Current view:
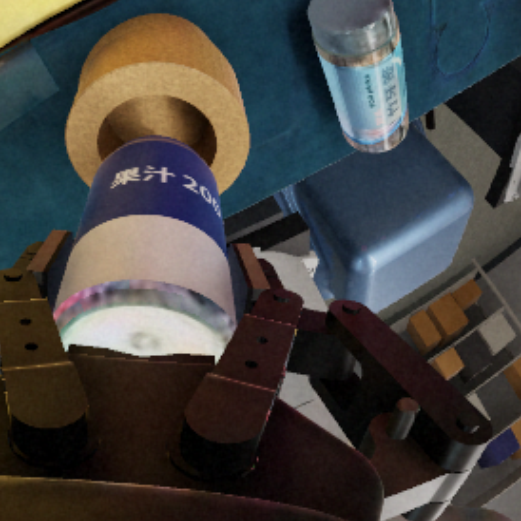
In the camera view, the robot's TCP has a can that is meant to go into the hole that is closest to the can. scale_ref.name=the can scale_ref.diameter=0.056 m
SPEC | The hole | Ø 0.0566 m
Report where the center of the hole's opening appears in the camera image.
x=156, y=147

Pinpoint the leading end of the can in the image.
x=155, y=183

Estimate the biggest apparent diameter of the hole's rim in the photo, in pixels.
120

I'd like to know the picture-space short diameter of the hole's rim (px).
97

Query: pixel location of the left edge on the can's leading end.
x=102, y=180

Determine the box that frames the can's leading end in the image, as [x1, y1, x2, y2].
[103, 135, 208, 226]

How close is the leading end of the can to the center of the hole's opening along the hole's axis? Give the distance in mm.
13.7 mm

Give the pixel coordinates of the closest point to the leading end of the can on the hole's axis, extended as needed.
x=155, y=165

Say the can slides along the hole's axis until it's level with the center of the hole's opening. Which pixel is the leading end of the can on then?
x=156, y=165

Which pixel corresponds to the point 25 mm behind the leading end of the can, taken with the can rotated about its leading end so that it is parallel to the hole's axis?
x=153, y=222

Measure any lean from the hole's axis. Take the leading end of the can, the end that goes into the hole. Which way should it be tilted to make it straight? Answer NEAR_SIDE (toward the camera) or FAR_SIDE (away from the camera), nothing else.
NEAR_SIDE

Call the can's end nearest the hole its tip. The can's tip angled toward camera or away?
away

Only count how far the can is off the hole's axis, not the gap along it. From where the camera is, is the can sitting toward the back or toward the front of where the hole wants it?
back

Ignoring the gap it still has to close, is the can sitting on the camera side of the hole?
No

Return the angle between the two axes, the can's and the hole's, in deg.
10
